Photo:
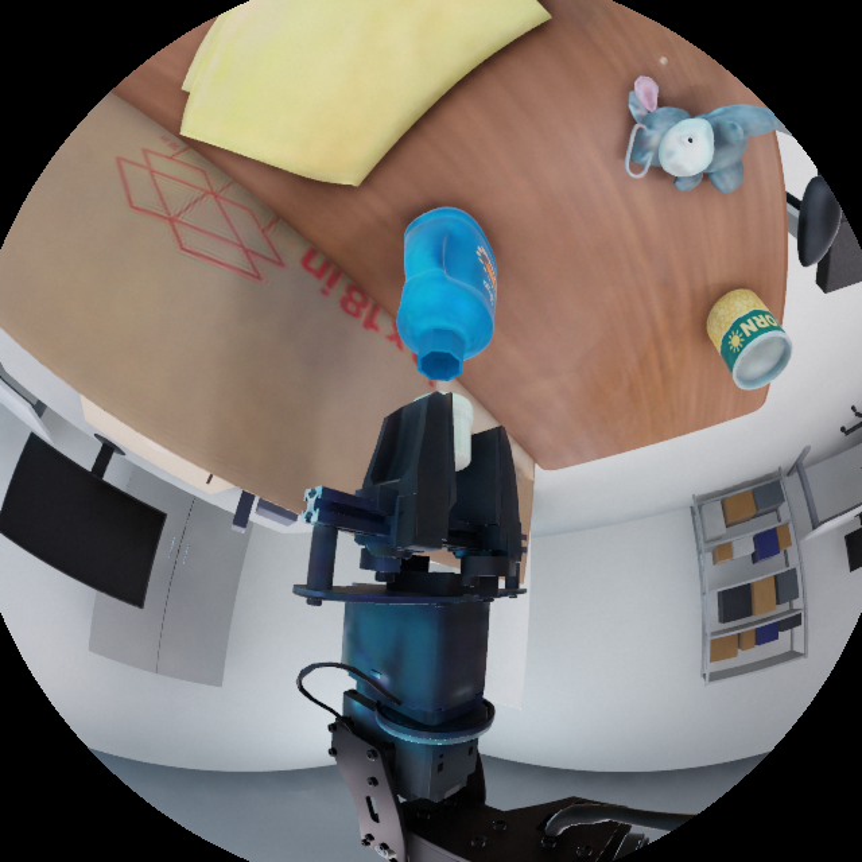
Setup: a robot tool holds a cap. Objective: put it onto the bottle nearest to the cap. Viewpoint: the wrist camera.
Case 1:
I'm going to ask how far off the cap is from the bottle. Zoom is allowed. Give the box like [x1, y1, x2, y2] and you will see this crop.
[360, 330, 500, 470]
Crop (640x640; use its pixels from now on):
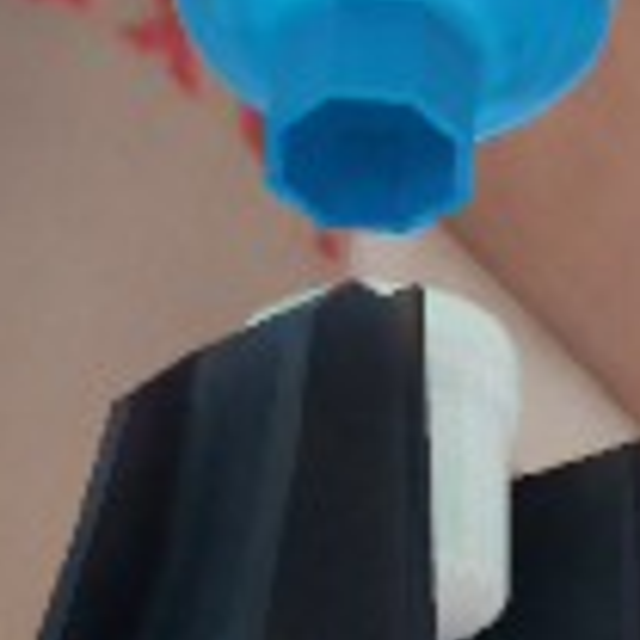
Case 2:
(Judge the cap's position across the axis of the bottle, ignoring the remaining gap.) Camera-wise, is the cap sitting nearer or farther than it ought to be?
farther
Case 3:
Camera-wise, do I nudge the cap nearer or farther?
nearer
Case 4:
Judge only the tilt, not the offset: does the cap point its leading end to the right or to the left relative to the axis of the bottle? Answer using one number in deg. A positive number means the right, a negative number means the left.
-7
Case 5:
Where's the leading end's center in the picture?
(369, 363)
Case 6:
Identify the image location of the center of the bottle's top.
(368, 163)
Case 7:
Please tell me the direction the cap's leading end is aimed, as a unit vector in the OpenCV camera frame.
[-0.02, -0.87, 0.49]
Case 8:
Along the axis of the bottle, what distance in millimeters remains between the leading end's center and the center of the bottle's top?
19 mm
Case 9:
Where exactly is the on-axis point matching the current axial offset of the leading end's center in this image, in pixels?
(349, 324)
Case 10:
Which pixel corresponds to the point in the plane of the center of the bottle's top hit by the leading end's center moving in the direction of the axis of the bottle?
(386, 203)
